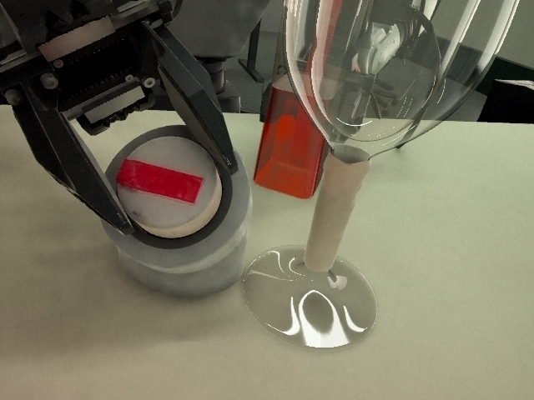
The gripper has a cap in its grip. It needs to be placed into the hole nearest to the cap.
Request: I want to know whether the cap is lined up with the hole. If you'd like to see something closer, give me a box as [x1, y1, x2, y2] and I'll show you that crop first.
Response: [70, 70, 260, 260]
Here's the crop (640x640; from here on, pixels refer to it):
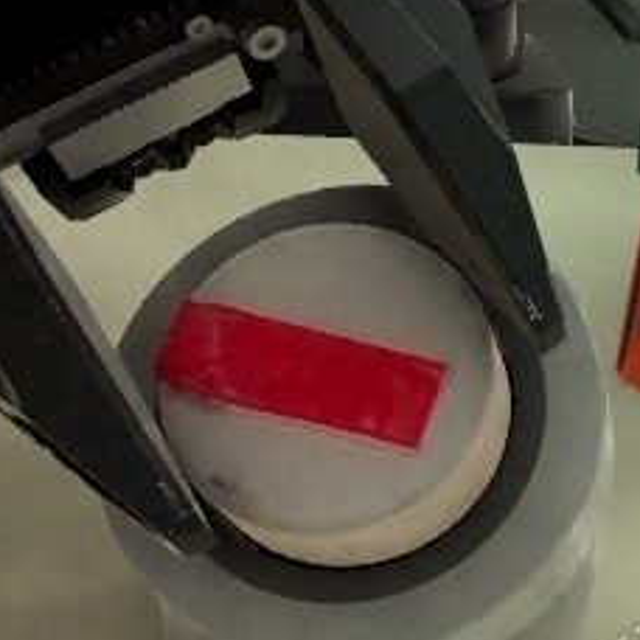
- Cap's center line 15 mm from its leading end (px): (324, 369)

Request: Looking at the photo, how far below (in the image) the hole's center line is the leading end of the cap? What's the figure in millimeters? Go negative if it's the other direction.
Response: 1.4

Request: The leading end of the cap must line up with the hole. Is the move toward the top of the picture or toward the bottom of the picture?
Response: Up
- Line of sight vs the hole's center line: 24°

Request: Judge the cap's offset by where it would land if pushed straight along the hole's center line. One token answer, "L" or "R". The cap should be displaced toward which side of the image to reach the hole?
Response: L

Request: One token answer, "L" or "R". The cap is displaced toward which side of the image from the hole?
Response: R
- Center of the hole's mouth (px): (350, 409)
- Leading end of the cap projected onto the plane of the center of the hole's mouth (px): (359, 419)
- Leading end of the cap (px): (353, 412)

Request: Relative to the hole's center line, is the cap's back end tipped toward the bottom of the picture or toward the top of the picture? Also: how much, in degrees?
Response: 0°

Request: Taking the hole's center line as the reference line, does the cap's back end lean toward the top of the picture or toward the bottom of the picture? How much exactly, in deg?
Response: 0°
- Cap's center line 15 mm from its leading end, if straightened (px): (321, 369)
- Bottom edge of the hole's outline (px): (336, 572)
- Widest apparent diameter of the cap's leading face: 319 px
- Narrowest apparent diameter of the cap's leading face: 289 px
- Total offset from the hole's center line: 1.9 mm
